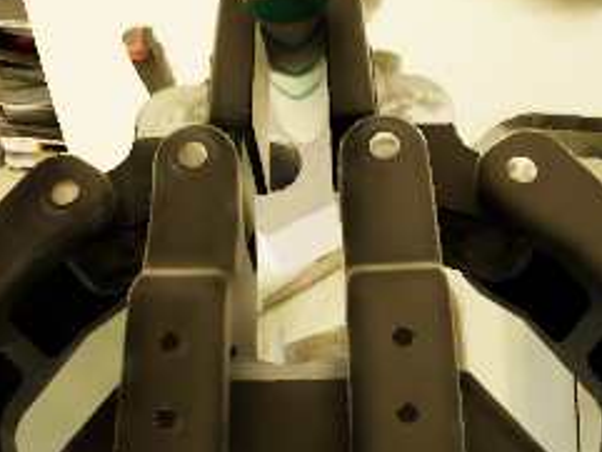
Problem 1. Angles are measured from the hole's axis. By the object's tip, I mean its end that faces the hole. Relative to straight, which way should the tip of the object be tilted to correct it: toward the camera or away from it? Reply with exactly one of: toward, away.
toward
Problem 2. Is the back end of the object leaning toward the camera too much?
Yes
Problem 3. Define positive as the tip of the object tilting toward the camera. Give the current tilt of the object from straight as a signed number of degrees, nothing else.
-5
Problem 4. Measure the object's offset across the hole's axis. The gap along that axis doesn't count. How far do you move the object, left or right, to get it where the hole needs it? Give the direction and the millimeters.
11 mm left
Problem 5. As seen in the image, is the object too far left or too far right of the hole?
Too far right
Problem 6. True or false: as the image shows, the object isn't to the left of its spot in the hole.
True
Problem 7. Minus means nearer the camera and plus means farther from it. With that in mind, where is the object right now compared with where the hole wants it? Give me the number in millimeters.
+2 mm
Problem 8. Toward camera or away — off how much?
2 mm away from the camera.
